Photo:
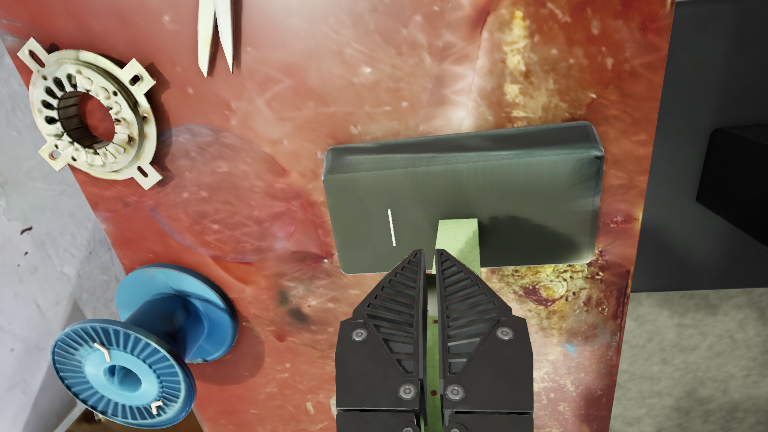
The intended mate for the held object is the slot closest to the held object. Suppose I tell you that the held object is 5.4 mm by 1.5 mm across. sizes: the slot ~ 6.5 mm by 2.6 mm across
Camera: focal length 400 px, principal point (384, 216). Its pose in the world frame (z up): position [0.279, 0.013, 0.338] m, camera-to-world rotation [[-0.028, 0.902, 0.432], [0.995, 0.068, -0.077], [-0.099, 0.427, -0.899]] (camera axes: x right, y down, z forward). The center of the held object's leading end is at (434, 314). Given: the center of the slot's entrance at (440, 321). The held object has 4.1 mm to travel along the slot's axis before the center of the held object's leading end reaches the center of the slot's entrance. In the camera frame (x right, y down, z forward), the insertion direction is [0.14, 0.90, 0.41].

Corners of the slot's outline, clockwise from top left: (433, 319), (446, 320), (446, 323), (433, 323)
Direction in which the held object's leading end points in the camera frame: [0.13, 0.68, 0.73]
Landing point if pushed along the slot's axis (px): (434, 321)

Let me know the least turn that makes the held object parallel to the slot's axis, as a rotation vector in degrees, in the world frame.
[4, -22, 2]

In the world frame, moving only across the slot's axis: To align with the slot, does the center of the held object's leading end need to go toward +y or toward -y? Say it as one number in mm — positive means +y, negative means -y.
3

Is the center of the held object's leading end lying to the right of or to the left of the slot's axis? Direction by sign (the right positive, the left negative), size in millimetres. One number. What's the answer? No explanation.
-3

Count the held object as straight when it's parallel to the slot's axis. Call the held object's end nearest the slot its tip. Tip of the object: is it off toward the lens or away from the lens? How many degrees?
Away from the lens, 22°

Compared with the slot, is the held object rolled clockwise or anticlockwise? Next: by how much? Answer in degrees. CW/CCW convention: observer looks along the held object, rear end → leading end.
Unclear from this view: probably between 12 degrees clockwise and 22 degrees anticlockwise. A closer look or another angle would help.

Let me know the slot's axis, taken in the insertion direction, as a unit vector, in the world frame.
[0.99, 0.16, 0.00]

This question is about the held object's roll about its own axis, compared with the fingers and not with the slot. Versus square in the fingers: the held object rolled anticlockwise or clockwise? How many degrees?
Unclear from this view: probably between 23 degrees clockwise and 11 degrees anticlockwise. I'd look again from closer, or from another side.
